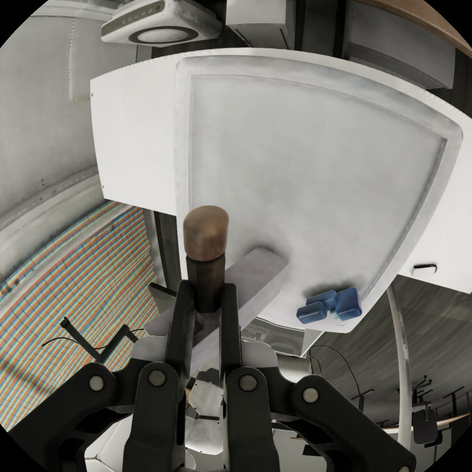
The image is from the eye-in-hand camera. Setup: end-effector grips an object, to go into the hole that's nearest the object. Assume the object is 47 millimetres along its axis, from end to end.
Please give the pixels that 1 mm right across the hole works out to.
2.0
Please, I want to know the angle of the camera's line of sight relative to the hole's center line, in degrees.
30.8
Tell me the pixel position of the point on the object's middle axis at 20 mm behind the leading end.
(205, 273)
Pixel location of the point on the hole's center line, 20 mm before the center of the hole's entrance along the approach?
(183, 299)
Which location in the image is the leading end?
(207, 302)
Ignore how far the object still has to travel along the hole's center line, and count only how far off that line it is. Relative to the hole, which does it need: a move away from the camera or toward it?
toward
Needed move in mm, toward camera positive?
4.0 mm
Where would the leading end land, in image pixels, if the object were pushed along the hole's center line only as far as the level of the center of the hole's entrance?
(208, 314)
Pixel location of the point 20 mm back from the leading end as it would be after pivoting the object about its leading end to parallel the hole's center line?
(206, 273)
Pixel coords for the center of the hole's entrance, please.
(188, 323)
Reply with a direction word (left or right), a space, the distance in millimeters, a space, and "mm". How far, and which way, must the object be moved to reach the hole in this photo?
left 10.7 mm
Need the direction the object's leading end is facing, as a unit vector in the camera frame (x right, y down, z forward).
[-0.06, 0.81, 0.58]
